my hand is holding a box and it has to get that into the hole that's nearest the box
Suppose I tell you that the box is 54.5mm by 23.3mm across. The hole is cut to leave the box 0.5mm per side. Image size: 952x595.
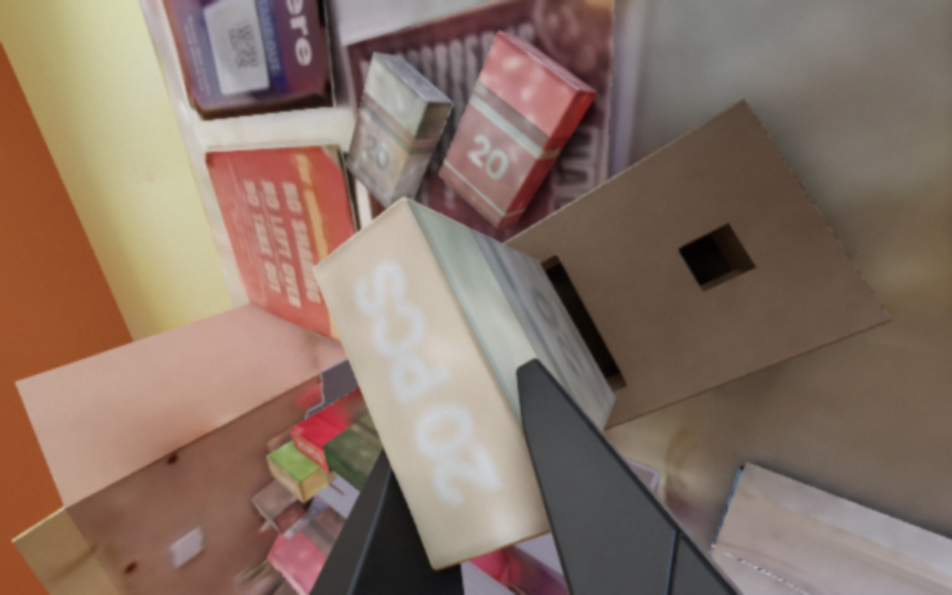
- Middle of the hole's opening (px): [562, 332]
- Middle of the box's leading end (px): [546, 341]
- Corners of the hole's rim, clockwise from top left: [503, 284], [556, 254], [628, 385], [568, 410]
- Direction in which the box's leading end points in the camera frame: [0.40, 0.04, 0.91]
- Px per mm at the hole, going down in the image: 2.6

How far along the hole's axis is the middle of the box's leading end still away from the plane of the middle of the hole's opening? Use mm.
Hard to tell when looking along the axis: probably 6 to 23 mm. A look from the side would help.
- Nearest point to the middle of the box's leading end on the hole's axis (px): [556, 336]
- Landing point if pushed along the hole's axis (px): [553, 336]
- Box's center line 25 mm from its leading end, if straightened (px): [531, 352]

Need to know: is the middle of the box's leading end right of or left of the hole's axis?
Left

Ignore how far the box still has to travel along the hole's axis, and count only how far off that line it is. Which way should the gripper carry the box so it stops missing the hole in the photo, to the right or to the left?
It should carry it to the right.

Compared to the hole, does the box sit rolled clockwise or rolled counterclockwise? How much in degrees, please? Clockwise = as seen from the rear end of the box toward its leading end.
2° counterclockwise

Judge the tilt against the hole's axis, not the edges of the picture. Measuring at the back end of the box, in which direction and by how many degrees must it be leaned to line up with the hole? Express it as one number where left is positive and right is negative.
-3°

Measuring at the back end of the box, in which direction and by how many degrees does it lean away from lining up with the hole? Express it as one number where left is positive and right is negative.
+3°

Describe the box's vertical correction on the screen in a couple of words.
Move it up

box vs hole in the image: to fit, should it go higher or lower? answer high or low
high

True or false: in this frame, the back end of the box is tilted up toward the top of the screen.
True
